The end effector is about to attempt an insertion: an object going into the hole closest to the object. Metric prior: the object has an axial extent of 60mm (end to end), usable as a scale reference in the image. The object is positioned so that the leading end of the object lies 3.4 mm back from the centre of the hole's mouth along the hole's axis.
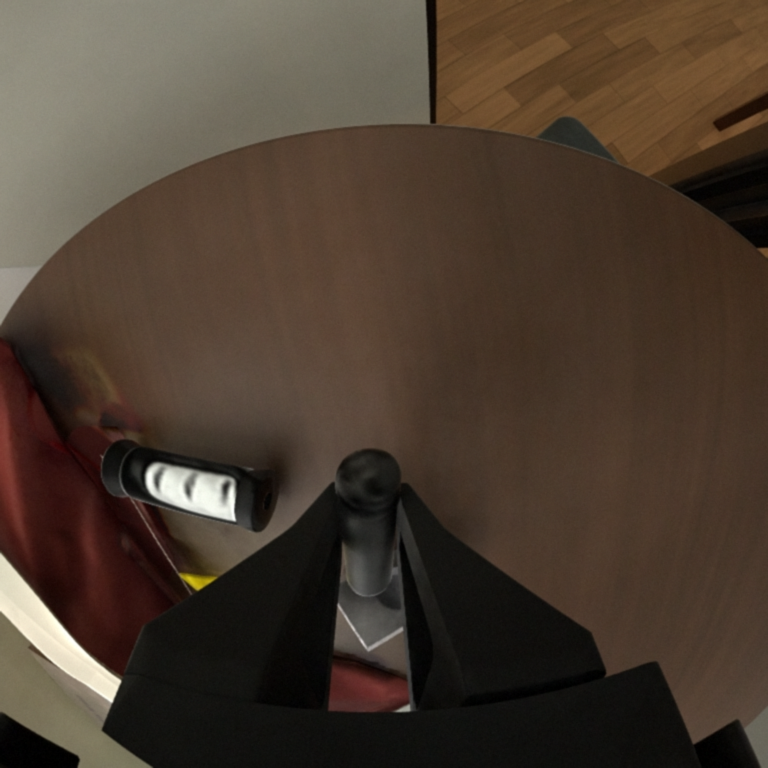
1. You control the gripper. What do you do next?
Swing the object's tail end 15° down in the image, pivoting on its leading end. Shift the object 10.8 mm right and 1.8 mm down in the image. Then push it straight in.

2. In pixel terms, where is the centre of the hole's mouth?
(398, 587)

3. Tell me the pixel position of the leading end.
(368, 581)

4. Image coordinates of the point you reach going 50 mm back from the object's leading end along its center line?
(366, 491)

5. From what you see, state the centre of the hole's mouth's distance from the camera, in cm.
14.9 cm

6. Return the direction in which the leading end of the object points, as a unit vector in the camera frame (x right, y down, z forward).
[-0.02, 0.85, 0.52]

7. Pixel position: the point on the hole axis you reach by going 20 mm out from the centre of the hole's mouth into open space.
(401, 574)

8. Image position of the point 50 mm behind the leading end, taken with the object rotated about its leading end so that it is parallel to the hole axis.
(364, 534)

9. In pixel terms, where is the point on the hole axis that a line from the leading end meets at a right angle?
(398, 585)

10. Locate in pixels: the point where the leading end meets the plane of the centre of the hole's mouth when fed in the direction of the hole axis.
(369, 583)
